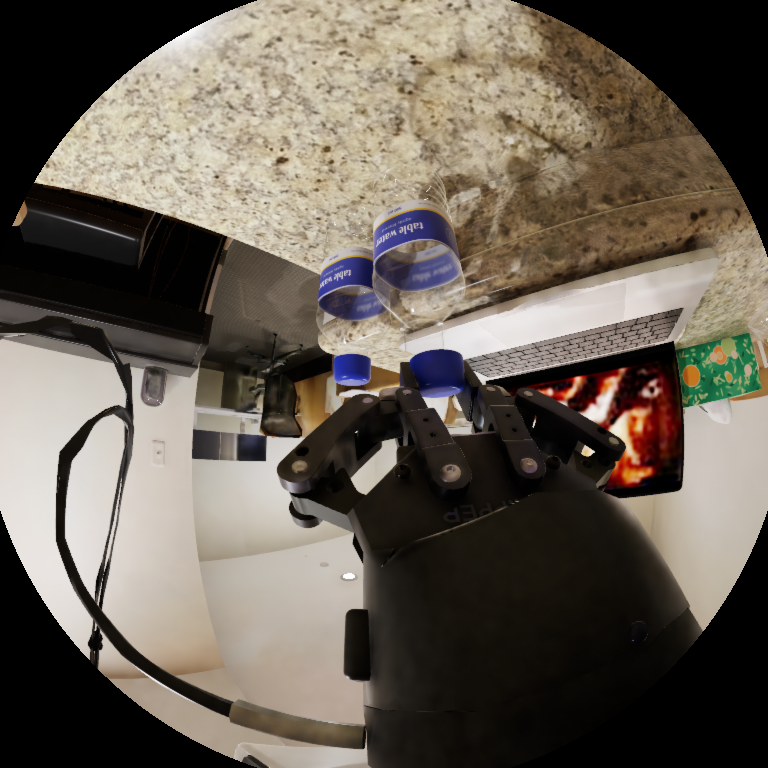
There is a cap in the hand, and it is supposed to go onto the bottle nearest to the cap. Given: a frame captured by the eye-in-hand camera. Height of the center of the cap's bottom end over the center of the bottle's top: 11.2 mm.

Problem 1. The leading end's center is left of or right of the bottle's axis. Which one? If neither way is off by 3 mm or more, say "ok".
right
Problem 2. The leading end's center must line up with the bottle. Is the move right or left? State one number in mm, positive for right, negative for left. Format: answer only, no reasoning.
-6.7
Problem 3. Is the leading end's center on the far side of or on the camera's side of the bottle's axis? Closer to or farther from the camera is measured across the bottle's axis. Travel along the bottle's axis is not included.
camera's side
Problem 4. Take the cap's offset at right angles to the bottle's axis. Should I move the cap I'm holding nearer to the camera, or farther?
I should move it farther.
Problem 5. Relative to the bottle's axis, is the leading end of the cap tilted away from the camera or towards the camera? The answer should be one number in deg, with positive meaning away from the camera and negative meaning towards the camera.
4
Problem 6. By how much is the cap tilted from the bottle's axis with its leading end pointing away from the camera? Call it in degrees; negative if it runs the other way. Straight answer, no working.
4
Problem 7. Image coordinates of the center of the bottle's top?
(424, 350)
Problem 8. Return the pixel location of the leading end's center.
(436, 359)
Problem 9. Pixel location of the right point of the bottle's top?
(444, 349)
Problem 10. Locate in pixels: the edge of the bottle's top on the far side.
(425, 356)
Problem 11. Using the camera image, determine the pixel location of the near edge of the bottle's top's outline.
(423, 343)
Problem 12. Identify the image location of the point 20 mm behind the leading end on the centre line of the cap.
(439, 392)
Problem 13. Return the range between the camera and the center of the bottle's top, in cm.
18.1 cm
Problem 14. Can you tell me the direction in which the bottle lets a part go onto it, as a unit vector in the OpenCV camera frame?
[-0.02, -0.98, 0.22]
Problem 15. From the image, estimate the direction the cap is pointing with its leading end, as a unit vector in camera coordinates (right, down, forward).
[-0.02, -0.95, 0.30]
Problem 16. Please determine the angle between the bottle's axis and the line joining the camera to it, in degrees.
71°
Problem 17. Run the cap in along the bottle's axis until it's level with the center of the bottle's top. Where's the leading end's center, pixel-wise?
(434, 341)
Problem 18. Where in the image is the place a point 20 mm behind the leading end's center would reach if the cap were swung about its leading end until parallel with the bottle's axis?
(438, 393)
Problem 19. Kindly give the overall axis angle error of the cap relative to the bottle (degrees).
5°
